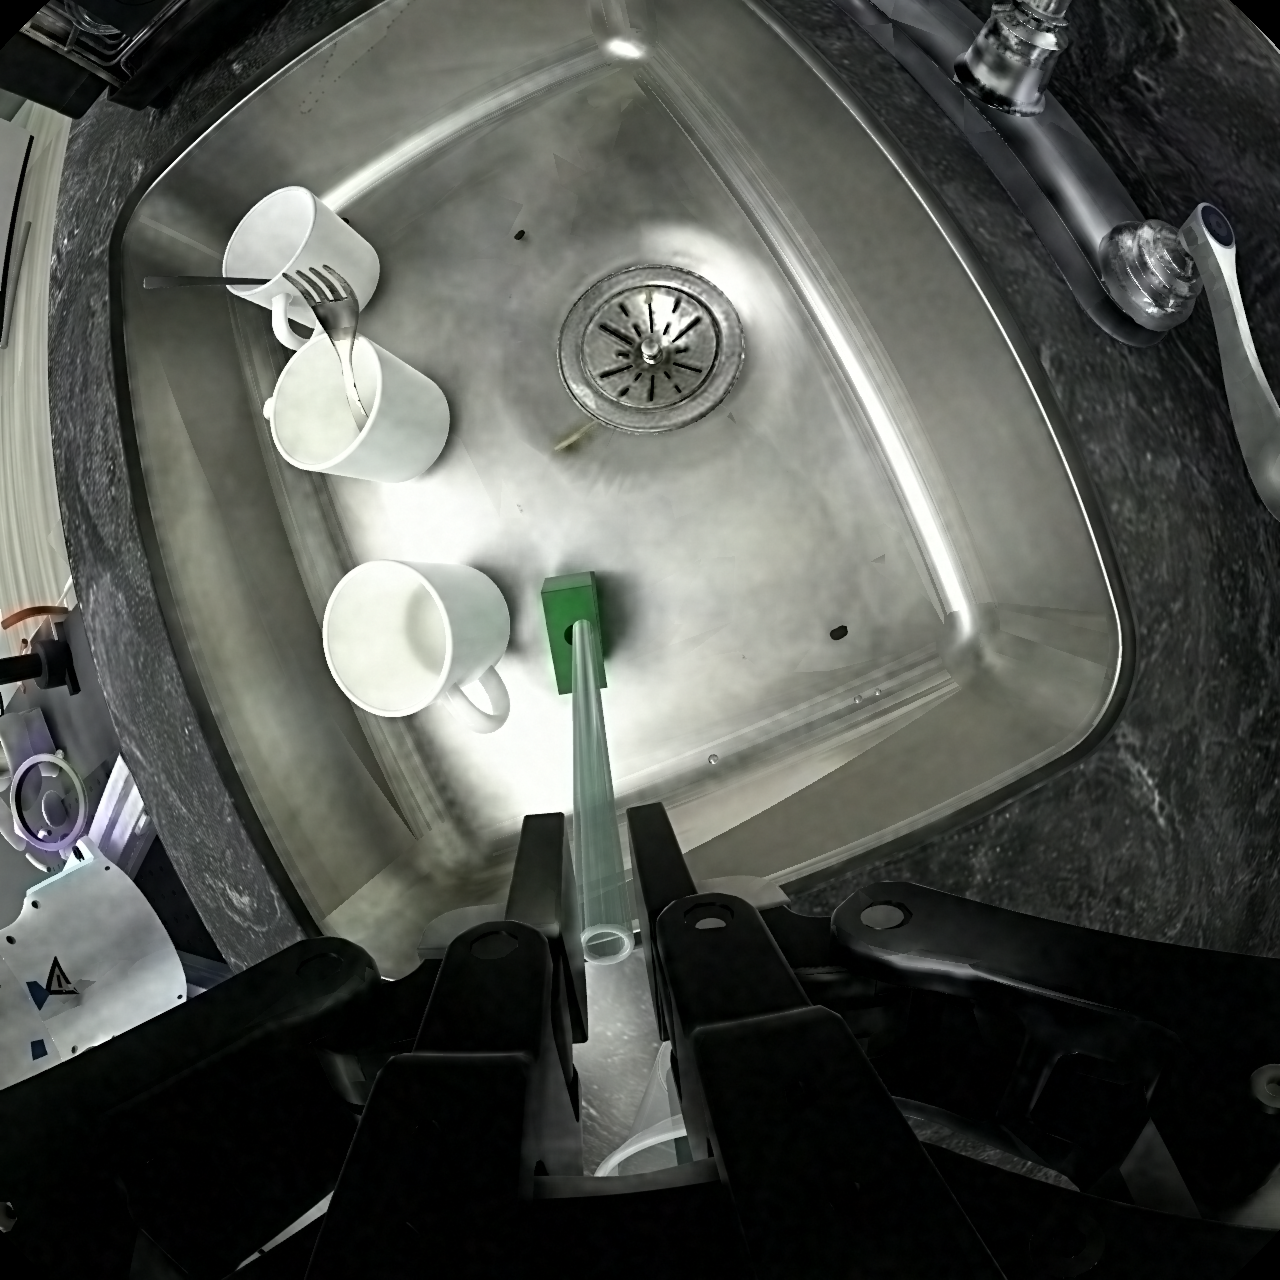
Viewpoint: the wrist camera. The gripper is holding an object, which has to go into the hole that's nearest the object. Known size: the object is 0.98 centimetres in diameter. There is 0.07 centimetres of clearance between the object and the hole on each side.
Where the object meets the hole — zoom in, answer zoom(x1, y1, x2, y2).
zoom(540, 560, 640, 660)
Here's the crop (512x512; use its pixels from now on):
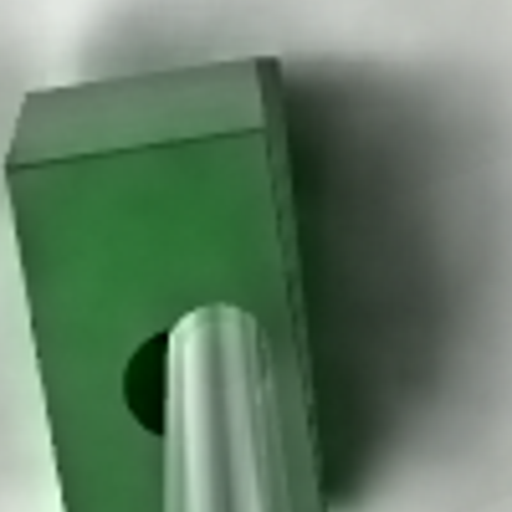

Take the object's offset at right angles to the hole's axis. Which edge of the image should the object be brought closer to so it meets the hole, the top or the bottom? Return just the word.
bottom

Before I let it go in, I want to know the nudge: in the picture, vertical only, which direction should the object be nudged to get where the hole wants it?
Down

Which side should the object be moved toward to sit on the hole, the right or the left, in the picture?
left

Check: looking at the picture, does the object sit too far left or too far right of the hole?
Too far right

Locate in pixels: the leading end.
[218, 354]

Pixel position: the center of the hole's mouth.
[180, 385]

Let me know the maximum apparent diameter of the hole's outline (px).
115 px

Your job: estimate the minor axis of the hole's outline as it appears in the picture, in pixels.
110 px

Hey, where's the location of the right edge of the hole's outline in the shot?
[238, 383]

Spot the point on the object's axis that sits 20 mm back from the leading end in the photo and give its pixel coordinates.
[221, 412]

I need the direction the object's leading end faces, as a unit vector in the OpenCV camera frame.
[-0.11, -0.27, 0.96]

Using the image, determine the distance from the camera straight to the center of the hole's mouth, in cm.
30.2 cm

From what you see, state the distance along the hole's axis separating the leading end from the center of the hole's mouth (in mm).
8.9 mm

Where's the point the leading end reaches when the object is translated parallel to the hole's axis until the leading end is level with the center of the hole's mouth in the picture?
[217, 332]
